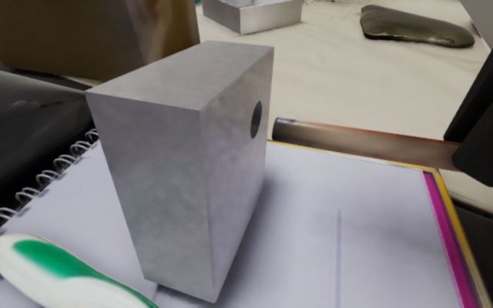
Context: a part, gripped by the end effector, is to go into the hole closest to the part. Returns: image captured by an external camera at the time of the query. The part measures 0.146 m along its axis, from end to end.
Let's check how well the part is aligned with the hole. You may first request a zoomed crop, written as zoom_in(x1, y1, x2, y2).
zoom_in(220, 30, 380, 190)
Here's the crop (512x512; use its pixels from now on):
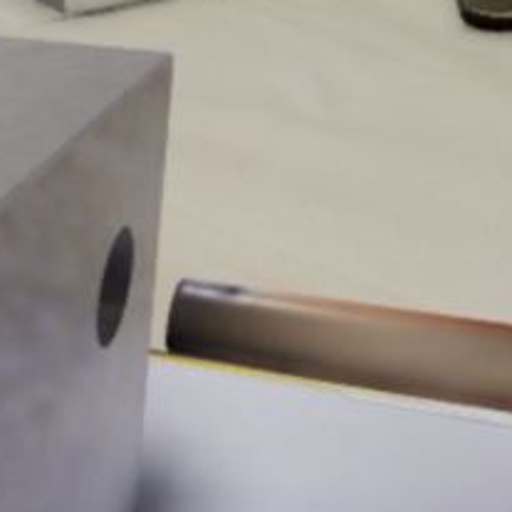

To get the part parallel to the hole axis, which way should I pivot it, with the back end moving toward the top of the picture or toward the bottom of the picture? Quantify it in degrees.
0.9° down

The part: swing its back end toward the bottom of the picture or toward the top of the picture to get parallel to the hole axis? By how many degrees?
0.9° down

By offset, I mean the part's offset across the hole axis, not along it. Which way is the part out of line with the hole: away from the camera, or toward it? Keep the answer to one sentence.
It is out of line away from the camera.
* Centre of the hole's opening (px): (116, 287)
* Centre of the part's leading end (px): (175, 315)
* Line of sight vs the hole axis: 77.0°
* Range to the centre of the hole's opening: 9.7 cm
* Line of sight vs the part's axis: 79.2°
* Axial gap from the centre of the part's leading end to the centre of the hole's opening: 6.8 mm
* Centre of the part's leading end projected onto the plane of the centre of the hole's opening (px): (119, 305)
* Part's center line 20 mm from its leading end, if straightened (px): (352, 345)
